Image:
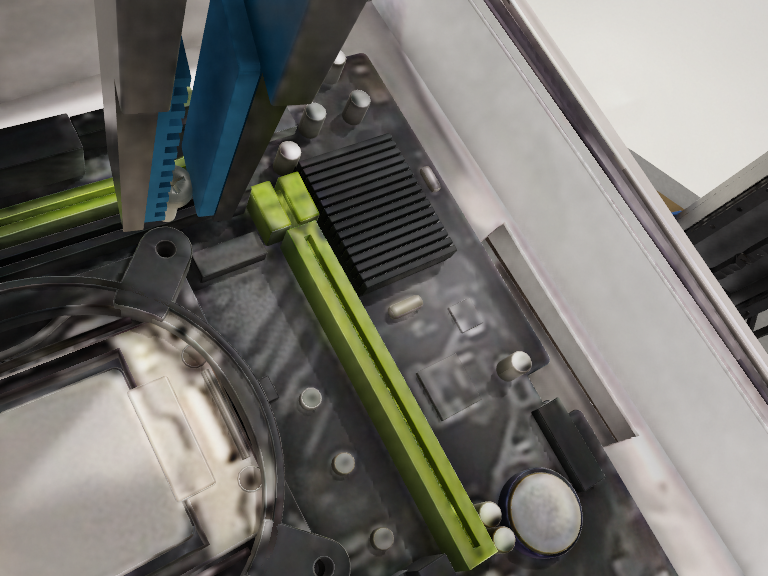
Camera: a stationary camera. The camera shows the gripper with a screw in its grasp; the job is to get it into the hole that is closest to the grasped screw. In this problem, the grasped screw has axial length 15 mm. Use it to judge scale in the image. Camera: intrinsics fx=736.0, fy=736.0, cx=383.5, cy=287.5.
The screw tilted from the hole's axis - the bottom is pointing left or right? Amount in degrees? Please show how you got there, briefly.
Bottom at (166, 214)
10 mm back along its center line: (169, 193)
If it were straight, that would be at (168, 190)
The difference has a component of 1.8 px right
At about 5.36 px/mm, that's 1.8 / 5.36 = 0.3 mm
Its top leans asin(0.3 / 10) = 2° that way, so its bottom points left
So: 2 degrees left

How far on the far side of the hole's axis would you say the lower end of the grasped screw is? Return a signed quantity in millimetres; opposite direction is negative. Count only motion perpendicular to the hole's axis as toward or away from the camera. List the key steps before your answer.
Bottom at (166, 214), hole at (165, 249)
Gap along the axis ≈ 18.8 mm
Pushed straight in, it lands at (162, 251)
Its miss has a component of 3.1 px closer to the camera
Scale that way ≈ 3.95 px/mm
Offset = 3.1 / 3.95 = 0.8 mm
So: -0.8

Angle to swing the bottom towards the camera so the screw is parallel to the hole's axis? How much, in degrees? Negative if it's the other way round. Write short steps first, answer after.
Bottom at (166, 214)
10 mm back along its center line: (169, 193)
If it were straight, that would be at (168, 190)
The difference has a component of 2.9 px closer to the camera
At about 4.49 px/mm, that's 2.9 / 4.49 = 0.6 mm
Its top leans asin(0.6 / 10) = 3° that way, so its bottom points farther from the camera
So: 3

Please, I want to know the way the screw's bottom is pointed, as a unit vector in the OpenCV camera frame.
[-0.34, 0.31, 0.89]
